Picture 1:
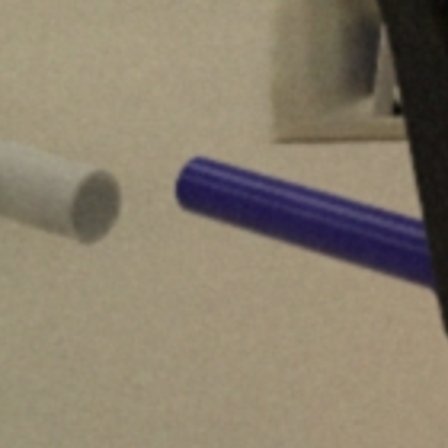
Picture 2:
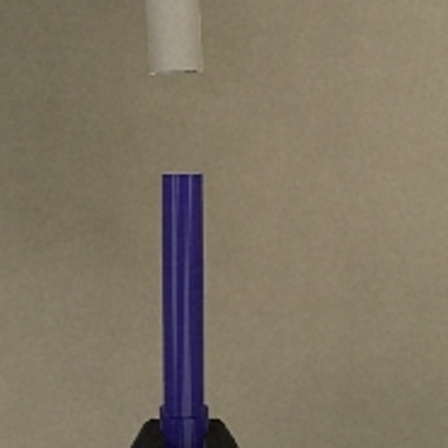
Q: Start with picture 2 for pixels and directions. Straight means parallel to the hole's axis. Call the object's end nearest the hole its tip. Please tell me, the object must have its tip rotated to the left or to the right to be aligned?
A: To the left.

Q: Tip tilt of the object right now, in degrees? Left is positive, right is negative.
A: -2°

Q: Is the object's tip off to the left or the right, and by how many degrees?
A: The right, 2°

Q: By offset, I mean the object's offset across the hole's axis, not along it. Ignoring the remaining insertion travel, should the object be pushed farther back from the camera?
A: Yes.
